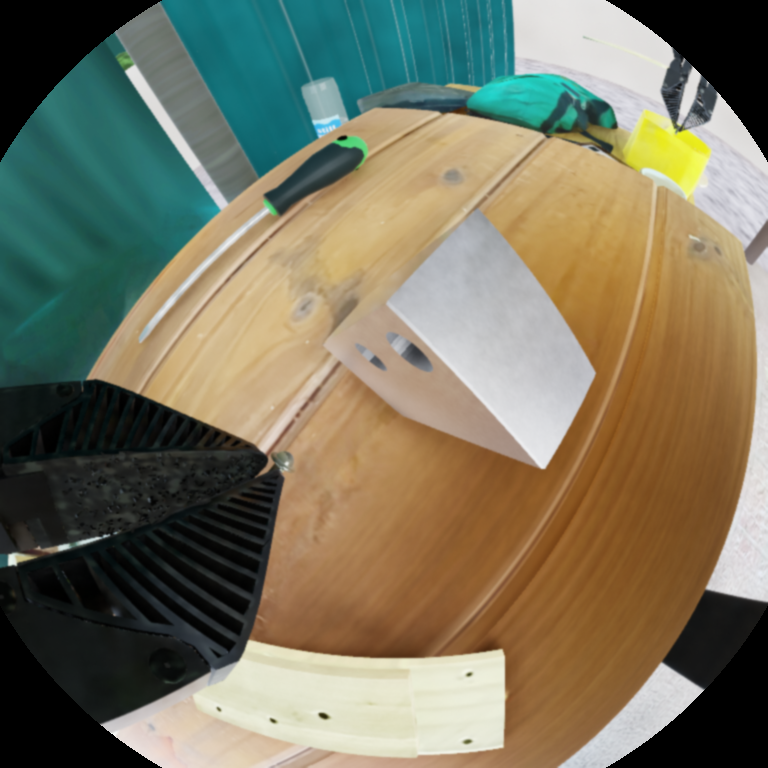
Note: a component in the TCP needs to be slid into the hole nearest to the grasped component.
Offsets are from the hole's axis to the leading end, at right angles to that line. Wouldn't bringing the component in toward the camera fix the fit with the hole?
Yes
